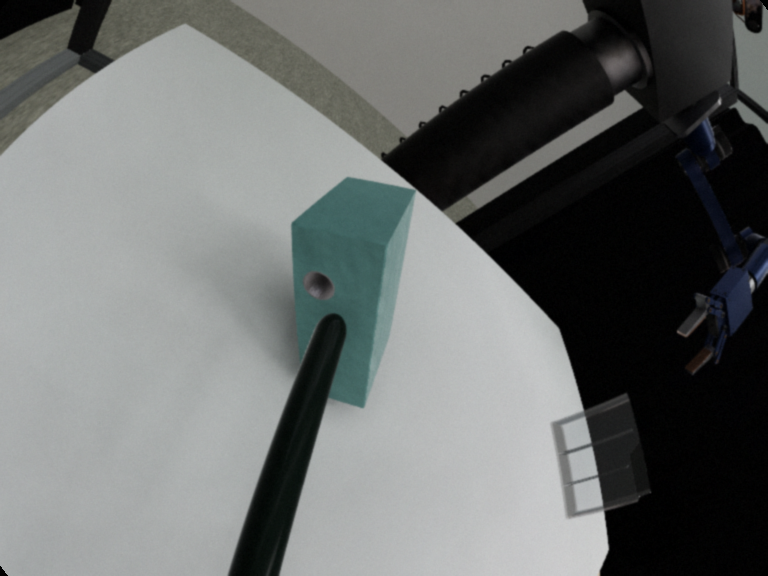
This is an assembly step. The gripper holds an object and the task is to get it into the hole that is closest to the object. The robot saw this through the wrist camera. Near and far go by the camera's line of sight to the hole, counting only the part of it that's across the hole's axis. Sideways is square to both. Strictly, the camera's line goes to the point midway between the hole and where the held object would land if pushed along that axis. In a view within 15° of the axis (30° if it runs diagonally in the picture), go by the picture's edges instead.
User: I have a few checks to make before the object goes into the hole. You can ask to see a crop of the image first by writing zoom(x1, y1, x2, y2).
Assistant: zoom(250, 230, 450, 430)
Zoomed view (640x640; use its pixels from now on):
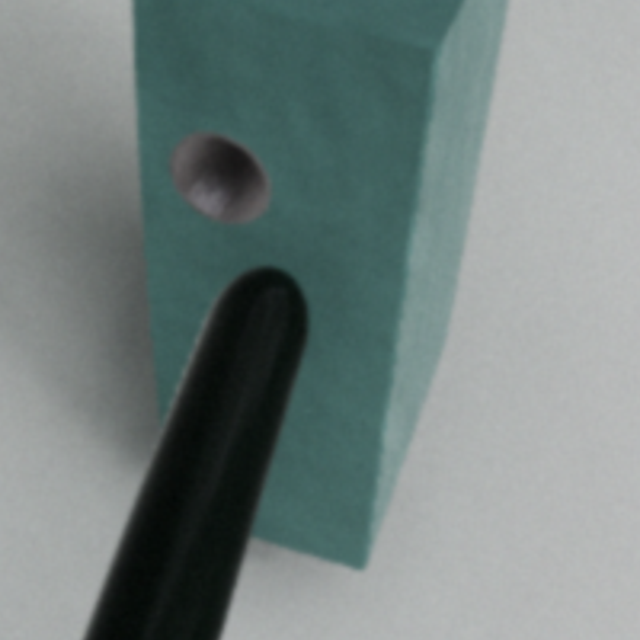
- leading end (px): (275, 277)
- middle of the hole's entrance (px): (219, 179)
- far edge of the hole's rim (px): (201, 210)
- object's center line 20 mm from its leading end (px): (203, 485)
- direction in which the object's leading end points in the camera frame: [0.13, -0.60, 0.79]
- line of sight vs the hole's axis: 43°
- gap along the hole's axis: 11 mm
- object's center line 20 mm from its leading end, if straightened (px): (167, 472)
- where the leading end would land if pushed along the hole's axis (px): (322, 193)
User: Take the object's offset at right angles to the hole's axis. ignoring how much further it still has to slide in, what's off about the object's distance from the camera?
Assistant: it's too close
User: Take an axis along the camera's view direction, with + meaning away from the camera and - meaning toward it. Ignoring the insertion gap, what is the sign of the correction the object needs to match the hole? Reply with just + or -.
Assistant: +
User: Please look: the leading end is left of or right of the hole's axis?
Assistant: right
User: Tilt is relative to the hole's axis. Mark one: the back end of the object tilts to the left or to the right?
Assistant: right
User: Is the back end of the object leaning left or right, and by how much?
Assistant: Right, 7°
